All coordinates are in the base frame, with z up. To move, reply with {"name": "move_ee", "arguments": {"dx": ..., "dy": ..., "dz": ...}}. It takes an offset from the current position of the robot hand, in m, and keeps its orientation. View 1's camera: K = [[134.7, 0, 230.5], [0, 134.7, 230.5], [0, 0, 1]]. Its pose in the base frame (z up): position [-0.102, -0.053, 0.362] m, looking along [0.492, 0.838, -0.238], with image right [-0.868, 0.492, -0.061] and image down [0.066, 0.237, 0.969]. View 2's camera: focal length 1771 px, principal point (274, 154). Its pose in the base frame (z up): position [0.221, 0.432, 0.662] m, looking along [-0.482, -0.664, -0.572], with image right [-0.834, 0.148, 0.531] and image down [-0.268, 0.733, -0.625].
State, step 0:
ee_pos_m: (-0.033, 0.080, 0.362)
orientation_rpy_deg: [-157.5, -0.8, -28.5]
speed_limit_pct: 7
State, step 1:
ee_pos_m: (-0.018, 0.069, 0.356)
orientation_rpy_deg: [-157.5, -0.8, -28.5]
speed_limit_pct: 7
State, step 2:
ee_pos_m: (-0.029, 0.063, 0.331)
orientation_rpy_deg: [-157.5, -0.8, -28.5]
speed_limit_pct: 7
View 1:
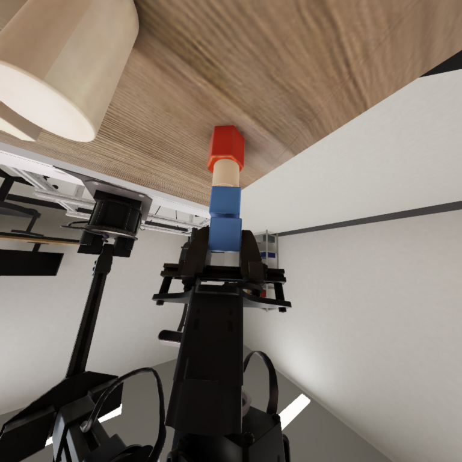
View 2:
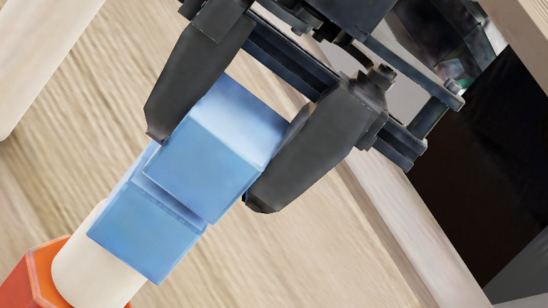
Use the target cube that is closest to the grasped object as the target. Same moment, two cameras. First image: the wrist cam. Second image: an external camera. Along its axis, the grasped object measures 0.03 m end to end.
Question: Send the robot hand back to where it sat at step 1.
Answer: {"name": "move_ee", "arguments": {"dx": 0.011, "dy": 0.006, "dz": 0.025}}

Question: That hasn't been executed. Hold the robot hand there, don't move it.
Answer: {"name": "move_ee", "arguments": {"dx": 0.000, "dy": 0.000, "dz": 0.000}}
